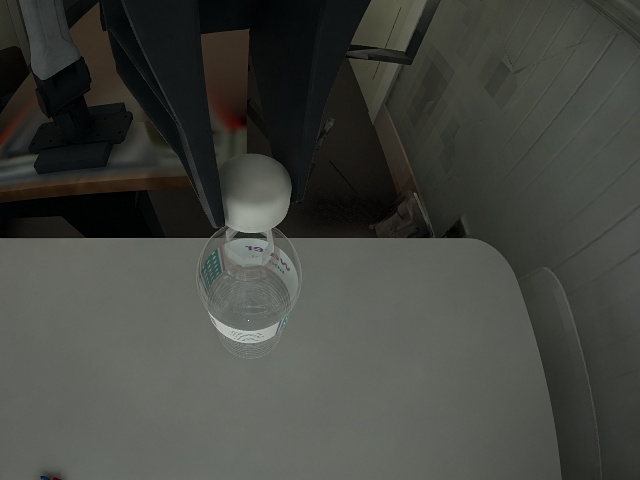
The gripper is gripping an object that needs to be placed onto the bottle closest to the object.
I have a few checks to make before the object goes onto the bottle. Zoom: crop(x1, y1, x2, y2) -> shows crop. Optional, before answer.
crop(180, 140, 370, 330)
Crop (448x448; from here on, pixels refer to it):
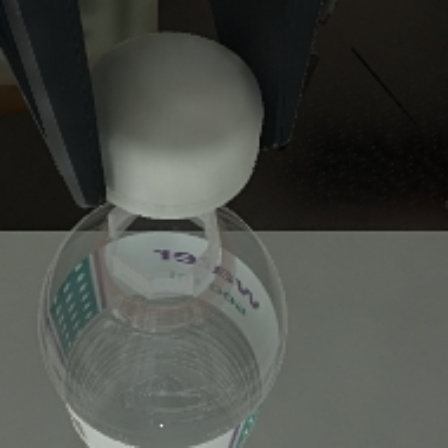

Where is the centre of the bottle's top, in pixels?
[163, 228]

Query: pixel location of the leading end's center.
[168, 143]

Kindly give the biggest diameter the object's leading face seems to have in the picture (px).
178 px

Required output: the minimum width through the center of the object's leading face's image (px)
142 px

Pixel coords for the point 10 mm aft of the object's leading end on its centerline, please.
[171, 102]

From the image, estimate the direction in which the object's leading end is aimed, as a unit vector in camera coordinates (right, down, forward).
[-0.22, 0.51, 0.83]

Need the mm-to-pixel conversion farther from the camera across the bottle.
4.4

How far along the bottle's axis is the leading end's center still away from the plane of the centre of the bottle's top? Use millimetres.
33 mm

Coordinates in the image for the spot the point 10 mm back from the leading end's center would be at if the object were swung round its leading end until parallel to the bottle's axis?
[169, 103]

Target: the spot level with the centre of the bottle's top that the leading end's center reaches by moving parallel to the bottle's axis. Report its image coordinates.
[164, 243]

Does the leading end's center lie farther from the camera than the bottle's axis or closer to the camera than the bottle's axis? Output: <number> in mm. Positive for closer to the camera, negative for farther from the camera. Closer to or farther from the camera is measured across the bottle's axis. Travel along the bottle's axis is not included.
3

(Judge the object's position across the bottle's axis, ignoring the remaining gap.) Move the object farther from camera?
Yes

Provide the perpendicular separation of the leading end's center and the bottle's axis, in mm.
3 mm
